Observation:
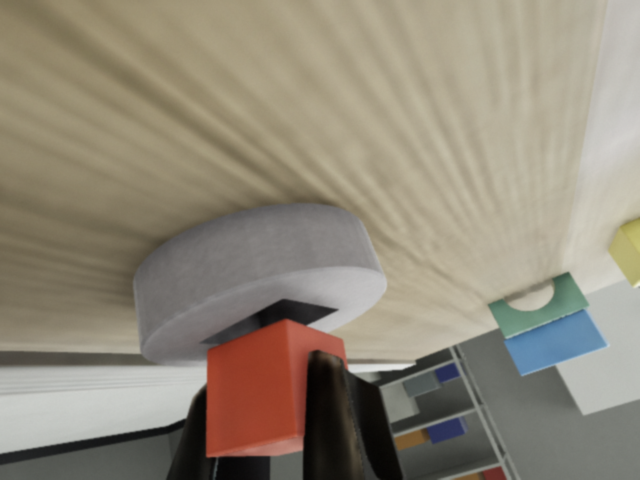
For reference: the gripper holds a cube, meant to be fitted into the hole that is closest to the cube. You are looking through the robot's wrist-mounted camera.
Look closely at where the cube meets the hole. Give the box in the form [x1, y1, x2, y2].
[110, 200, 390, 480]
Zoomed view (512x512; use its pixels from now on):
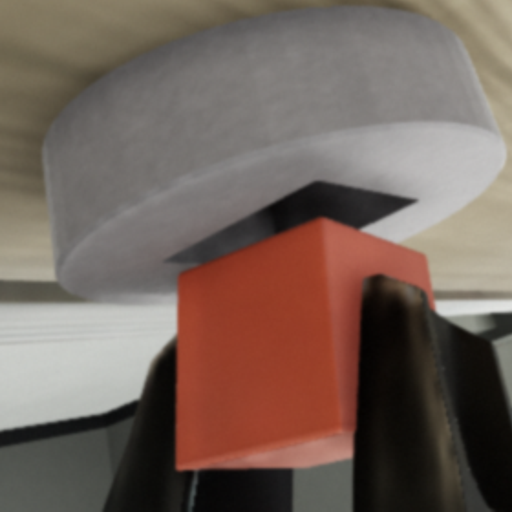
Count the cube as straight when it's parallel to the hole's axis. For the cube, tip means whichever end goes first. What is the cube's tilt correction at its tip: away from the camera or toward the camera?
The tip needs 5° toward the camera.
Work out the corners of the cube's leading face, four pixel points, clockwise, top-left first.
(175, 272), (321, 213), (428, 253), (295, 299)
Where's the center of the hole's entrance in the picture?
(297, 229)
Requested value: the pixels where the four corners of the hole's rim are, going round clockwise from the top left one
(159, 262), (316, 180), (420, 200), (283, 266)
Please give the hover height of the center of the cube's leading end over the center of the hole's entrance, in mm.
5.2
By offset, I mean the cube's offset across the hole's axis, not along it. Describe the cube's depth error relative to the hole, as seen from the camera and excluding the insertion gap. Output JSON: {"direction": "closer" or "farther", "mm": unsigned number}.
{"direction": "farther", "mm": 1.7}
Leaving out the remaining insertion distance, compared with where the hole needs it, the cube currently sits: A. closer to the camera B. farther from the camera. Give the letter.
B
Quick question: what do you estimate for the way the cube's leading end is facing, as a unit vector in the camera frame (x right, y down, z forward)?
[-0.13, -0.84, 0.52]
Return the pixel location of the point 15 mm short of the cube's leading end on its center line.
(314, 358)
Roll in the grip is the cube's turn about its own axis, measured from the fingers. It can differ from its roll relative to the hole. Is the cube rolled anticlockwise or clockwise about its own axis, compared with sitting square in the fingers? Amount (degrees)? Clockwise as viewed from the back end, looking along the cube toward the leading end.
6° anticlockwise
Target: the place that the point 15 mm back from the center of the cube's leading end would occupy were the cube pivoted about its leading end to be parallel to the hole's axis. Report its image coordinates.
(330, 356)
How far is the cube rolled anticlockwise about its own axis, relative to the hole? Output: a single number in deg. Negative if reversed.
1
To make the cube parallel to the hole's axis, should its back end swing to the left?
No
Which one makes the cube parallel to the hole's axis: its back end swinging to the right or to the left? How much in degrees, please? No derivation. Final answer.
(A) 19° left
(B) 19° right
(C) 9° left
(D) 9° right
D
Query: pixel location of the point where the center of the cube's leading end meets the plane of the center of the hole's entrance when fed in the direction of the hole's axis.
(298, 232)
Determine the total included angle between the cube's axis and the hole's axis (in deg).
11
